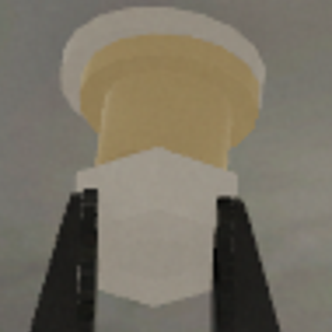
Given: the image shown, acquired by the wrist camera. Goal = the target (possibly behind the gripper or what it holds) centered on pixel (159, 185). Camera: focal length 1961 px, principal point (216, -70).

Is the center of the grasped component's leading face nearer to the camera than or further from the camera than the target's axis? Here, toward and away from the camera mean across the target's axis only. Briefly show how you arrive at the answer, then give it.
Leading end at (156, 198), target at (159, 185)
Gap along the axis ≈ 4.4 mm
Pushed straight on, it lands at (162, 147)
Its miss has a component of 38.4 px nearer to the camera
Scale that way ≈ 7.32 px/mm
Offset = 38.4 / 7.32 = 5.2 mm
Answer: nearer
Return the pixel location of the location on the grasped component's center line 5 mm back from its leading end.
(155, 259)
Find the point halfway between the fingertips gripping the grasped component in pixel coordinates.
(156, 173)
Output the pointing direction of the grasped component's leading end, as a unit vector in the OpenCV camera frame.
[-0.01, -0.76, 0.65]
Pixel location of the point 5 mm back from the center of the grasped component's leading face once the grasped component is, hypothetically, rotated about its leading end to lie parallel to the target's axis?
(149, 259)
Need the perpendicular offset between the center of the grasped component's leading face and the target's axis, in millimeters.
5.3 mm
